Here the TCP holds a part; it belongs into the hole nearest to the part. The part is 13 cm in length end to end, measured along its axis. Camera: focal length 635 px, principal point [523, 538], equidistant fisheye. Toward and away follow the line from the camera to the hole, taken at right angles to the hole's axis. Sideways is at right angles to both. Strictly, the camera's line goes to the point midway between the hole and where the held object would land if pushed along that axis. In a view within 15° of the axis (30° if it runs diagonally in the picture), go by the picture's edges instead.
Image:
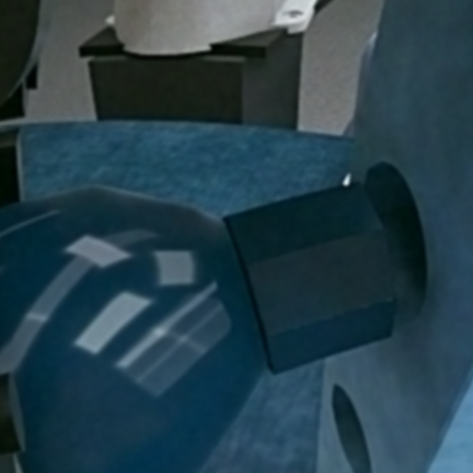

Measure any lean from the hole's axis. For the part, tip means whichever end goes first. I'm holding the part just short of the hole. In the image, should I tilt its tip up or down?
Down

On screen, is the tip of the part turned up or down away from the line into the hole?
up

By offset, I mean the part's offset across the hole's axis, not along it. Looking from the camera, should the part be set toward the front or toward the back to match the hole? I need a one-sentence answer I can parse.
It should be set toward the back.

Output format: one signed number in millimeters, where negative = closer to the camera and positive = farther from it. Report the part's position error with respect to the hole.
-1.7

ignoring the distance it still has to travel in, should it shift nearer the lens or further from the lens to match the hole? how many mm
further from the lens, 1.7 mm

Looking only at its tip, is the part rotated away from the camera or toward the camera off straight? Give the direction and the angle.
Toward the camera, 3.4°

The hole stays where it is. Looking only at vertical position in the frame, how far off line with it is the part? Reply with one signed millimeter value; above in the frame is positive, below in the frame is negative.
-1.2 mm
